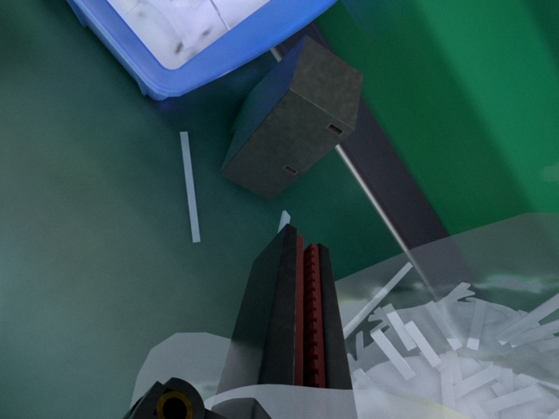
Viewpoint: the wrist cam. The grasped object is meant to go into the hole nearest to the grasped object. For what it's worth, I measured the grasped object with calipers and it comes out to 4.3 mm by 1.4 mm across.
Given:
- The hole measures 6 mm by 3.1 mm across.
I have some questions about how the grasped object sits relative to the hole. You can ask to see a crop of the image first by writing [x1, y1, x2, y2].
[240, 140, 350, 250]
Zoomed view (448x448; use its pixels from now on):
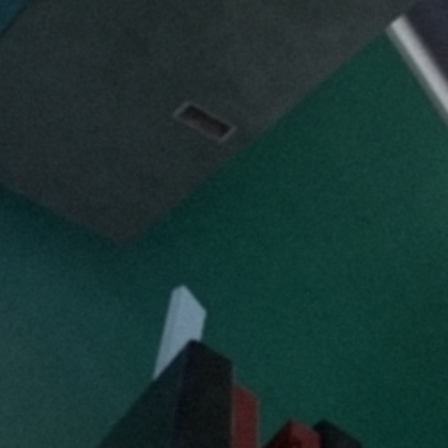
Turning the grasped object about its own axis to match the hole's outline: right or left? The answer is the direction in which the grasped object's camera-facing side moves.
Left
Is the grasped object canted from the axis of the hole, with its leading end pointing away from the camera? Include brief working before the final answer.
If it were straight, the grasped object would be seen about 58° from end-on
It's seen about 41° from end-on
Its tail end leans 58 - 41 = 17° toward the camera, so its leading end points away from the camera
Answer: Yes
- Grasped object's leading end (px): [189, 301]
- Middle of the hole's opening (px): [204, 122]
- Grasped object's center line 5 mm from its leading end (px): [183, 330]
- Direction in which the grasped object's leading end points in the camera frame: [0.15, -0.64, 0.76]
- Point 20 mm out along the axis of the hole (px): [169, 257]
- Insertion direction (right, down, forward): [0.21, -0.82, 0.54]
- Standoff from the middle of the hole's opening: 25.2 mm
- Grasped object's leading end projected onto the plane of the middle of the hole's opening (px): [232, 126]
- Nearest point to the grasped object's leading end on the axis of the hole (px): [159, 295]
